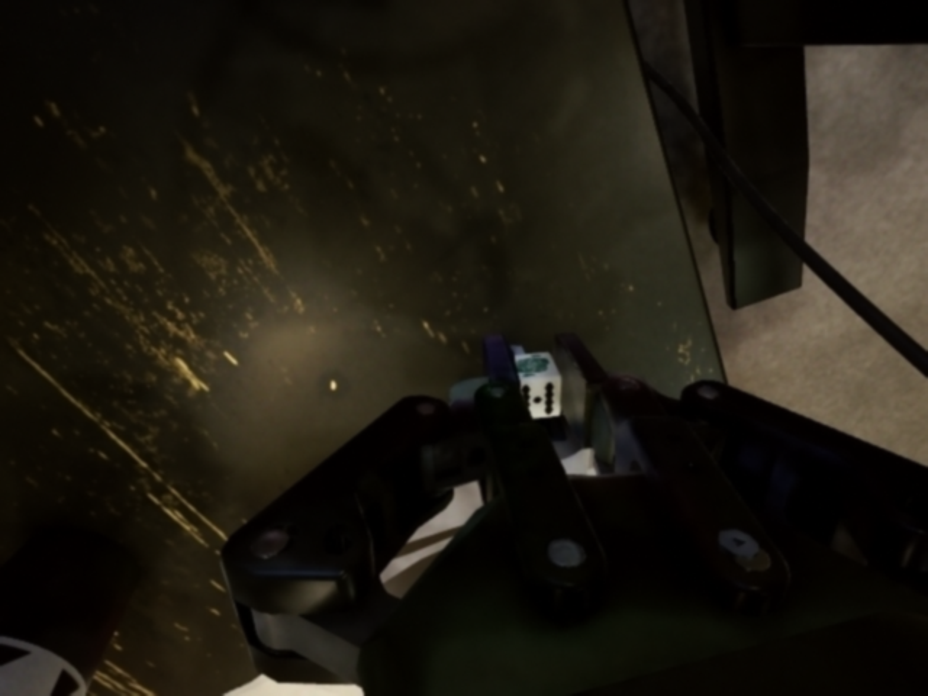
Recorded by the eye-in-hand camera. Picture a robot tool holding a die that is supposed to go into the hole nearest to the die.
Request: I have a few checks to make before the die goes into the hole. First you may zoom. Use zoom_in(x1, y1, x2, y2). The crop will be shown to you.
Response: zoom_in(460, 340, 610, 490)
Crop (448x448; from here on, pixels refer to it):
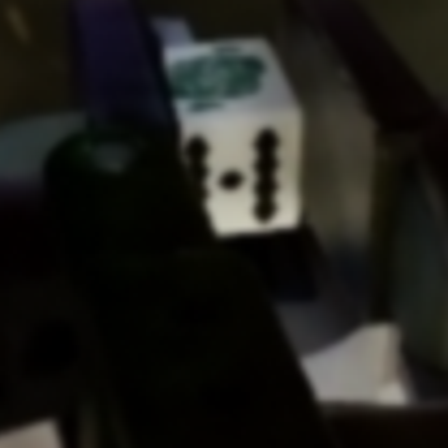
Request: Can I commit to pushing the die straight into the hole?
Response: Not yet. Roll the die 4° clockwise, as seen from its tail end. Then slide it straight in.
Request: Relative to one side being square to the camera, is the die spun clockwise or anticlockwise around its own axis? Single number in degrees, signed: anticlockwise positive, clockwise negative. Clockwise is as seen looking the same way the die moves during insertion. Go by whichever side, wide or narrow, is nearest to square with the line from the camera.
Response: 14
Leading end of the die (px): (214, 194)
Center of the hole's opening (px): (214, 247)
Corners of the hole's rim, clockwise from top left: (133, 206), (273, 199), (302, 292), (150, 300)
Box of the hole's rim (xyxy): [133, 199, 302, 300]
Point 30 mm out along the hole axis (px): (226, 25)
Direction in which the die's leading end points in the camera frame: [0.05, 0.86, 0.51]
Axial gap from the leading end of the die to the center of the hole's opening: 7.5 mm
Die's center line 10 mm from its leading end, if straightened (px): (218, 122)
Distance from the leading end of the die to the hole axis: 0.4 mm
